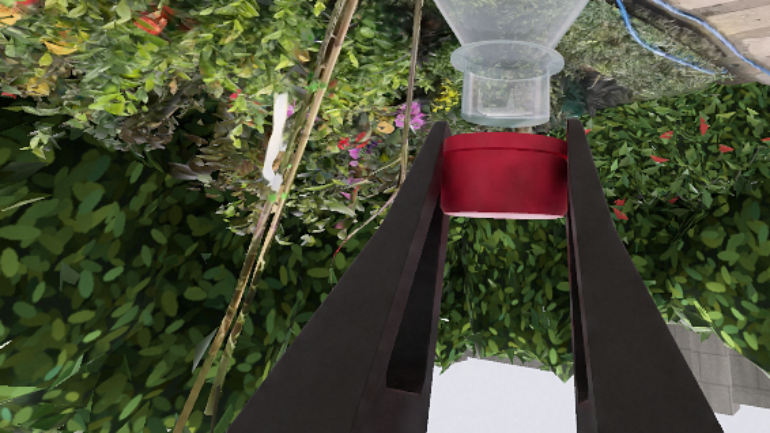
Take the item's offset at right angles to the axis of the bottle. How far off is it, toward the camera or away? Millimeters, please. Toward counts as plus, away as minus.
+9.4 mm

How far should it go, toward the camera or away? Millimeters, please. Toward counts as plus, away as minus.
-9.4 mm
